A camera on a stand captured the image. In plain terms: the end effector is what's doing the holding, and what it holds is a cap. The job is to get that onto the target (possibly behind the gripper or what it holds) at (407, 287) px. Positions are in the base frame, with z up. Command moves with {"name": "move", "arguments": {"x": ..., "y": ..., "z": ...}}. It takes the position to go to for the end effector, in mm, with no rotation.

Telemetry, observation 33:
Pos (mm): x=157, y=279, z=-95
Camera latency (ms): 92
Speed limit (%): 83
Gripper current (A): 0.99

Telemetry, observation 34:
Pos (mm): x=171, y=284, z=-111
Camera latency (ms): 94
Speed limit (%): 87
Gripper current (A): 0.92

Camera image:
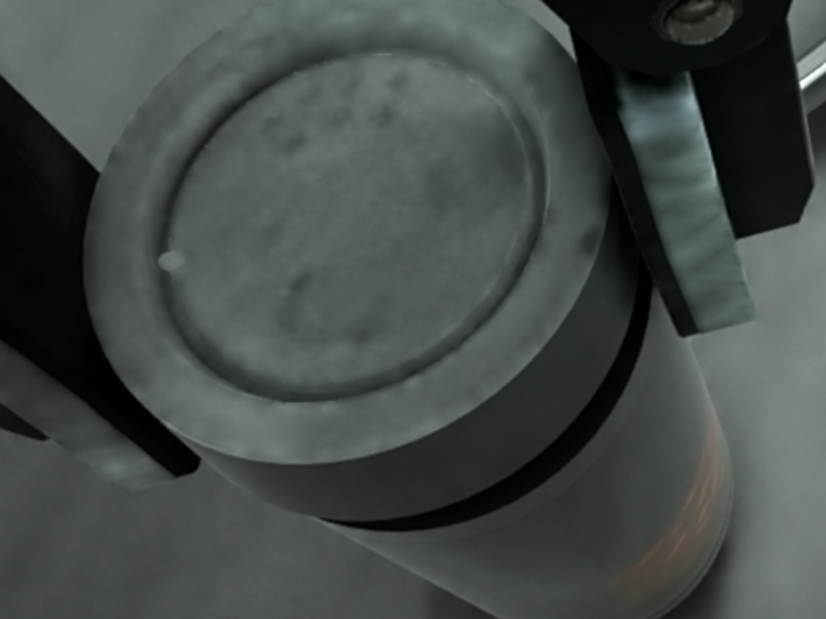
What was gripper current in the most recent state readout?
0.92 A

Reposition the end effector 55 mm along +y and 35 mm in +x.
{"name": "move", "arguments": {"x": 206, "y": 339, "z": -111}}

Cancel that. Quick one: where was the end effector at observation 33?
x=157, y=279, z=-95
